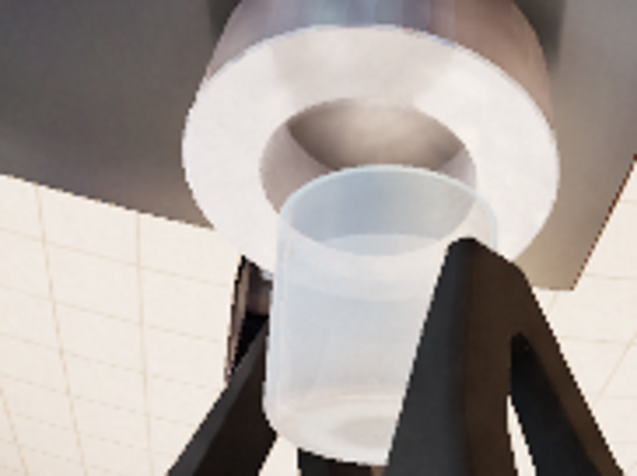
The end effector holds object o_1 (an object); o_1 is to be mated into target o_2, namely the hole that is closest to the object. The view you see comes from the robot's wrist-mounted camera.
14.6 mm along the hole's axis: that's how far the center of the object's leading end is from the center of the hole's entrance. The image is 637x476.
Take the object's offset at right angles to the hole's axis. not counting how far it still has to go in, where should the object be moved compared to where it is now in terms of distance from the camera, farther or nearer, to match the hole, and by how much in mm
farther, 3.8 mm

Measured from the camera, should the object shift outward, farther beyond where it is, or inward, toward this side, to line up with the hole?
Outward

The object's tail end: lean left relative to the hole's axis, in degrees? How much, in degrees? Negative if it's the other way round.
-4

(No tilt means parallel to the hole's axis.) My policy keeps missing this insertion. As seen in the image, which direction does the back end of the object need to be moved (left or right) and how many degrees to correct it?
Left, 4 degrees

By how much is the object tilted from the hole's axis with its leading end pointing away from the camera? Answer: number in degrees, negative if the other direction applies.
-10

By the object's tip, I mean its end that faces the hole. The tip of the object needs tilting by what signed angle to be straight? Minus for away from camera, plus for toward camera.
-10°
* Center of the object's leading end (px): (388, 230)
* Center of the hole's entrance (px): (367, 183)
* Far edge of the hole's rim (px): (360, 255)
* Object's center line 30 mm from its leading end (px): (383, 400)
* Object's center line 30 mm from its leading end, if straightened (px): (371, 383)
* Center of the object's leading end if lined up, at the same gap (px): (359, 243)
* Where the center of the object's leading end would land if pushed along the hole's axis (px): (394, 170)
